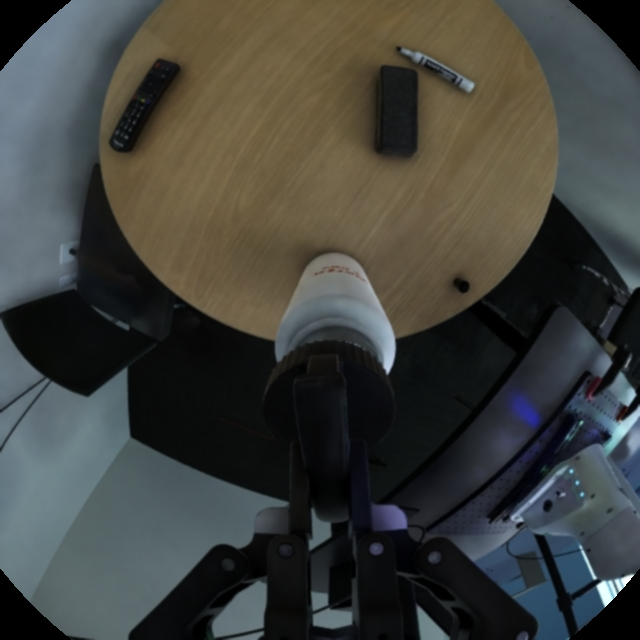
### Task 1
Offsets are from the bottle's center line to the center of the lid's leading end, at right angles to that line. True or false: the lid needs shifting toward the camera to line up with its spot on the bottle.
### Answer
False

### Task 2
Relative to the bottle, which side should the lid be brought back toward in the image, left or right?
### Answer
Right
